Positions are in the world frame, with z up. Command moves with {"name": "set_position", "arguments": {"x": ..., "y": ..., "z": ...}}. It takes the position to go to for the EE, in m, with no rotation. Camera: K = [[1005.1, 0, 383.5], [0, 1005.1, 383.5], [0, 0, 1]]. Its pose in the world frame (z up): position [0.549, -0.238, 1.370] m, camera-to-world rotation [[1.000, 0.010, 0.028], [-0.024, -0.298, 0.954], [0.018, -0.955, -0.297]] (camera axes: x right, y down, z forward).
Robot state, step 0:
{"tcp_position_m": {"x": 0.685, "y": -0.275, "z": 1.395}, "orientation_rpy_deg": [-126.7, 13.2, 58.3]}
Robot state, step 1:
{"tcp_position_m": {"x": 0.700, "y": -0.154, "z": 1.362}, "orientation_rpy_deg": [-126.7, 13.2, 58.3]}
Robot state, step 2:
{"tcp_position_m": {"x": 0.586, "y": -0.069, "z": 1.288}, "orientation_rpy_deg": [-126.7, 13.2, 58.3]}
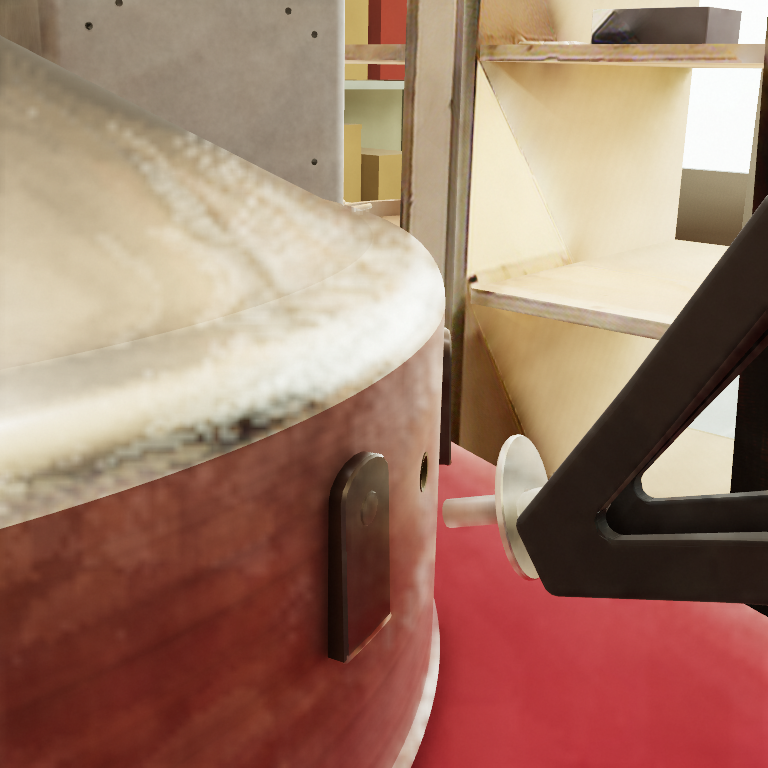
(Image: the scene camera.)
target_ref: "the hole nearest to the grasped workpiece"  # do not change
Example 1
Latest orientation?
[-126.7, 13.2, 58.3]

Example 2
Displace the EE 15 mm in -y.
{"name": "set_position", "arguments": {"x": 0.586, "y": -0.084, "z": 1.288}}
